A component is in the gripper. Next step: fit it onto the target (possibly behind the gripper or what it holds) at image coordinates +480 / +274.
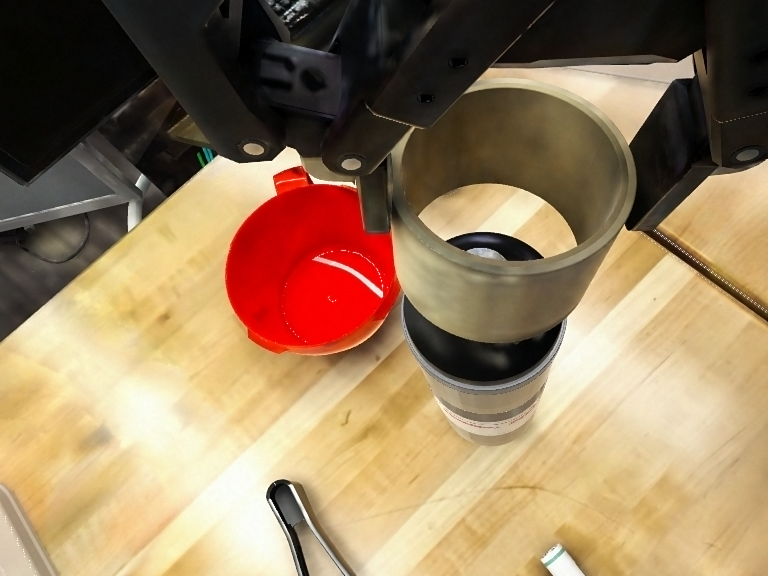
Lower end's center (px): [490, 253]
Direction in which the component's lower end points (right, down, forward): [0.07, 0.44, 0.89]
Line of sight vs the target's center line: 22°
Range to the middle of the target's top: 22.4 cm
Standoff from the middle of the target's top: 27.2 mm
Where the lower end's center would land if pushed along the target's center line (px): [491, 282]
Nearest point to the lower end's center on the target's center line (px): [478, 244]
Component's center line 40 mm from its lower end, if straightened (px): [490, 192]
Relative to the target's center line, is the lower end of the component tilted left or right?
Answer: Left
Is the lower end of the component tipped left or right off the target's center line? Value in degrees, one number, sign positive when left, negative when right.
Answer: 6
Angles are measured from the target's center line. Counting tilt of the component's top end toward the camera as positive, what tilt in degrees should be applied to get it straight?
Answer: 6°
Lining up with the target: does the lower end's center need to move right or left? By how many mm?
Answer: Left, 4.0 mm
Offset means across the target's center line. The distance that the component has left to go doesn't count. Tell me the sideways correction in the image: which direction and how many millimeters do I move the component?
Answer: Left, 4.0 mm
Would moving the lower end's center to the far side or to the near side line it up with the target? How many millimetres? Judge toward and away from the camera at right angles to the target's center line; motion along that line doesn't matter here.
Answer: Far side, 3.4 mm
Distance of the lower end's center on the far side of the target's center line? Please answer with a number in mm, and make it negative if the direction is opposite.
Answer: -3.4
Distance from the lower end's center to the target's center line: 5.3 mm
